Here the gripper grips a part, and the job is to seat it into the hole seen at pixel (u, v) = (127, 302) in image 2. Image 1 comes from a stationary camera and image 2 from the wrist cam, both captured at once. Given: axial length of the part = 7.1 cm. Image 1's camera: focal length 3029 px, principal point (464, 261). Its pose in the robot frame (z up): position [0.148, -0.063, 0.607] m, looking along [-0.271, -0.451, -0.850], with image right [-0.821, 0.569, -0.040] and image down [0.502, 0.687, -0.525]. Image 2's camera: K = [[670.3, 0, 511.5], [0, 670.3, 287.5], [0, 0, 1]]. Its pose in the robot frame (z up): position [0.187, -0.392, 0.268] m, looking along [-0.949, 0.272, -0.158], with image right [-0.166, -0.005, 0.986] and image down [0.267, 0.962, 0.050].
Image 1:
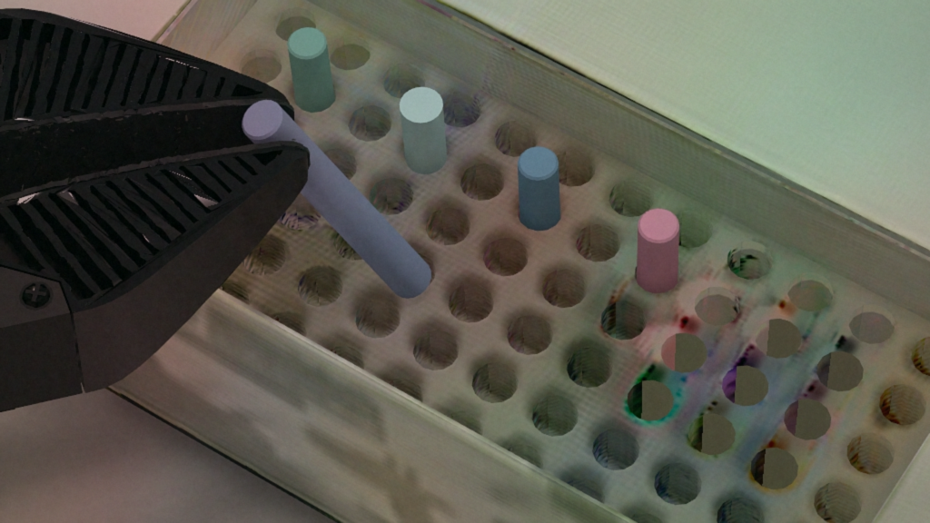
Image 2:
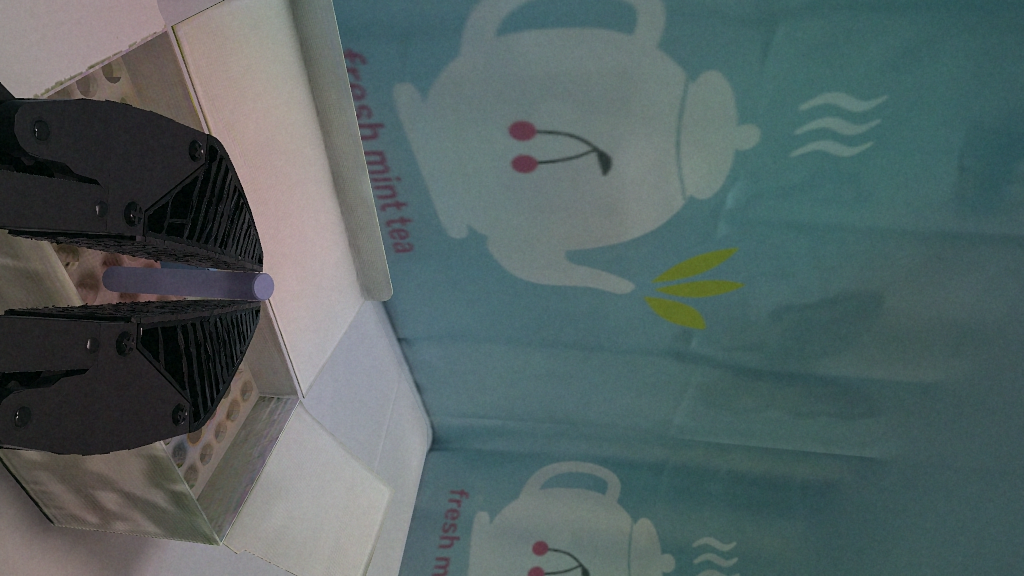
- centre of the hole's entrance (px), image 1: (471, 303)
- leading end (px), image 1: (410, 278)
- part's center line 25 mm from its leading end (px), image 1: (361, 225)
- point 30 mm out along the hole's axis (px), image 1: (464, 220)
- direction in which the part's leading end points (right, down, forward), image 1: [0.36, 0.40, 0.84]
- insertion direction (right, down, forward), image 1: [0.04, 0.52, 0.85]
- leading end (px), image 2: (115, 279)
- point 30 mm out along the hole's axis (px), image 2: (207, 306)
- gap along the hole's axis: 2.6 mm
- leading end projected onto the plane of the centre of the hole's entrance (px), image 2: (108, 278)
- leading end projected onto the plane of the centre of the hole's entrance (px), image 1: (411, 285)

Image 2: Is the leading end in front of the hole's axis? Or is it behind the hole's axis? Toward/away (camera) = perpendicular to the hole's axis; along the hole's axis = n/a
in front

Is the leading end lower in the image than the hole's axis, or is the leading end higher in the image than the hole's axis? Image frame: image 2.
higher

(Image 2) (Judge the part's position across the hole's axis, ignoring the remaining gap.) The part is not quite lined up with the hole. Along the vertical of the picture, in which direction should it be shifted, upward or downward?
Downward

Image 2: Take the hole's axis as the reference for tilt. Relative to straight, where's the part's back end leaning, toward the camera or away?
It's leaning toward the camera.

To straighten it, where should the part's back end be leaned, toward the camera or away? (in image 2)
It should be leaned away from the camera.

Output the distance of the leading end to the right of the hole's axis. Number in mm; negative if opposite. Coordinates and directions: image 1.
-11.3
